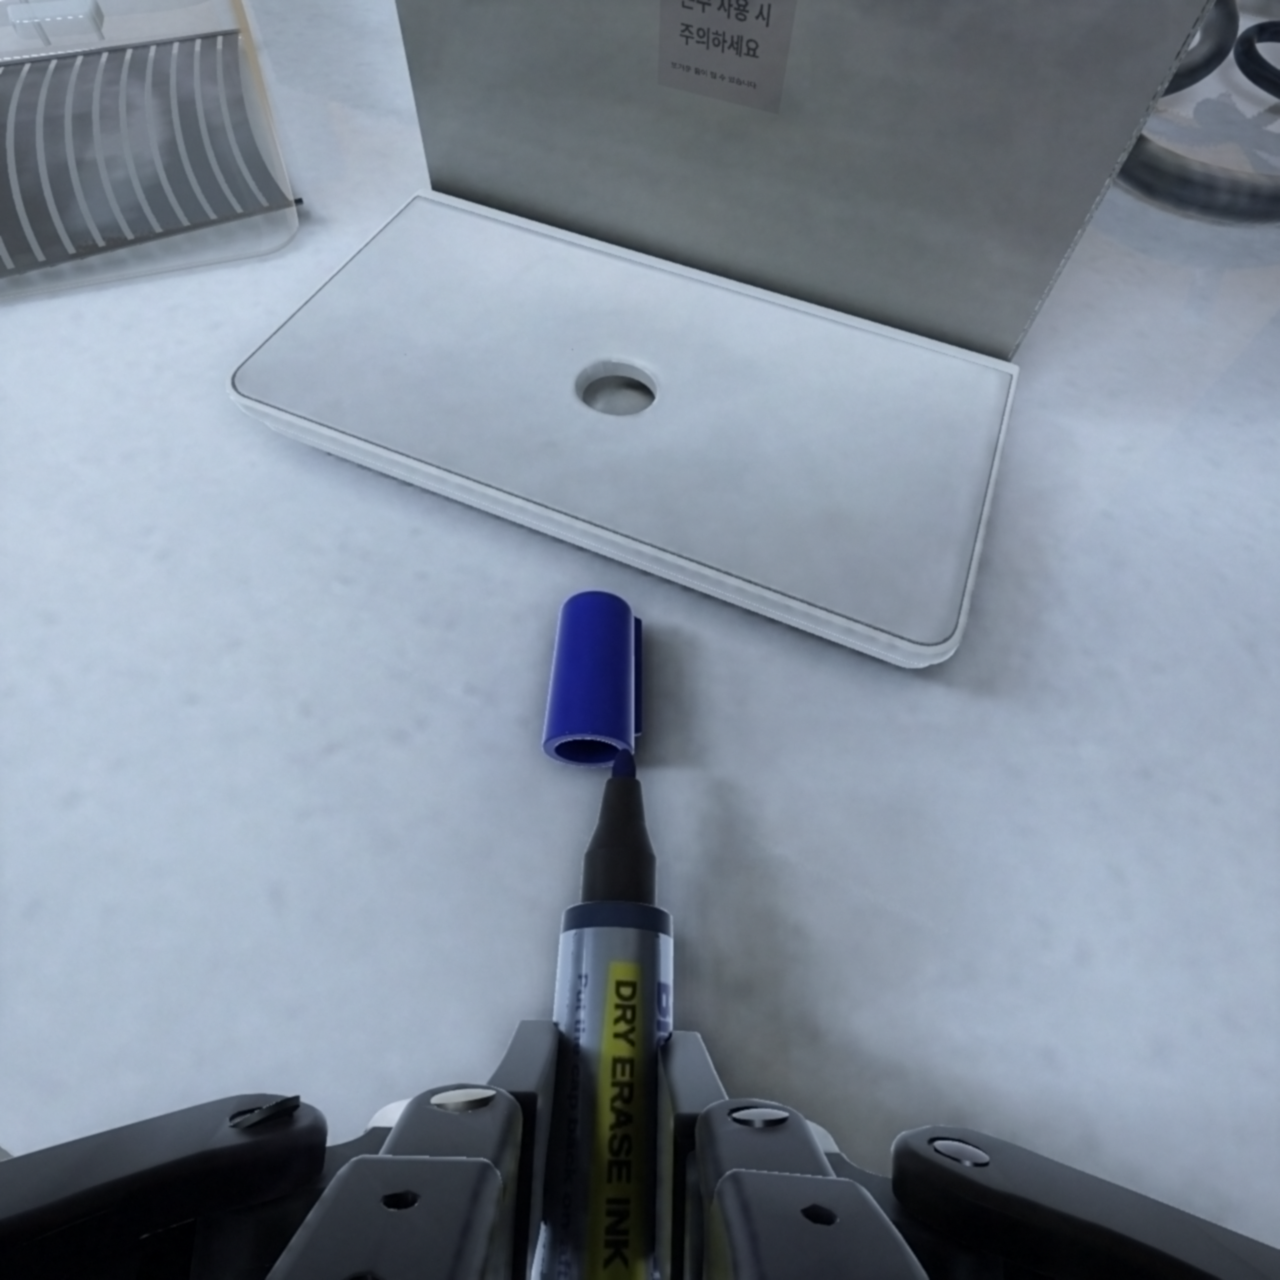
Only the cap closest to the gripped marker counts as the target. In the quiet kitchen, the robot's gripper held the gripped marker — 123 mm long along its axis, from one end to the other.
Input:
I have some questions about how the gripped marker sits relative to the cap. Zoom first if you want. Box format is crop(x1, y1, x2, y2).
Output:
crop(510, 630, 750, 870)
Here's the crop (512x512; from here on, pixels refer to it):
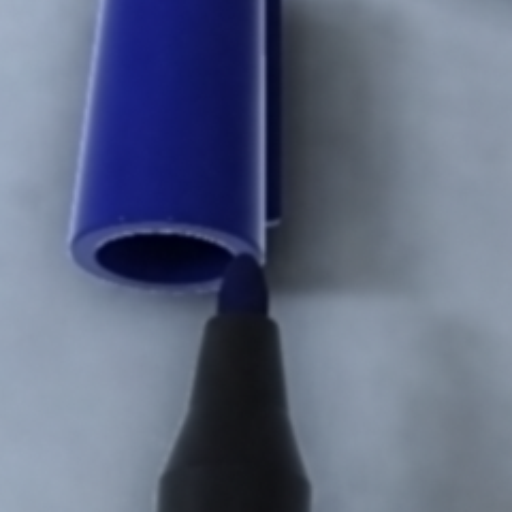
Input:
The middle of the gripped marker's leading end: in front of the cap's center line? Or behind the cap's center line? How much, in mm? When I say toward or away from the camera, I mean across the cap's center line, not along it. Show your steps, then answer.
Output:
Leading end at (245, 253), cap at (166, 259)
Gap along the axis ≈ 2.8 mm
Pushed straight in, it lands at (246, 224)
Its miss has a component of 38.4 px toward the viewer
Scale that way ≈ 4.09 px/mm
Offset = 38.4 / 4.09 = 9.4 mm
So: 9.4 mm in front
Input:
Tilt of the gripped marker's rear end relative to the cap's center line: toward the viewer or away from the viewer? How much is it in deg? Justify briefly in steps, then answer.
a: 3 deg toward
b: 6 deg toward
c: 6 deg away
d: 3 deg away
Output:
If it were straight, the gripped marker would be seen about 68° from end-on
It's seen about 65° from end-on
Its rear end leans 68 - 65 = 3° toward the viewer, so its leading end points away from the viewer
So: a
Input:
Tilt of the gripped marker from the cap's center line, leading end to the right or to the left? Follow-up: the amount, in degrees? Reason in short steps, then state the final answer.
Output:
Leading end at (245, 253)
20 mm back along its center line: (235, 476)
If it were straight, that would be at (236, 479)
The difference has a component of 1.7 px to the left
At about 12.1 px/mm, that's 1.7 / 12.1 = 0.1 mm
Its rear end leans asin(0.1 / 20) = 0° that way
So: 0 deg
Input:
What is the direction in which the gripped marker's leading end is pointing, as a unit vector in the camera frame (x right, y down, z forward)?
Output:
[0.03, -0.84, 0.54]
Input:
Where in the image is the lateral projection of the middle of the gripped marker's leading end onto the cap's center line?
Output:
(164, 286)
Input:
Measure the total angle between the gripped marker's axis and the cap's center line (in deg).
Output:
3
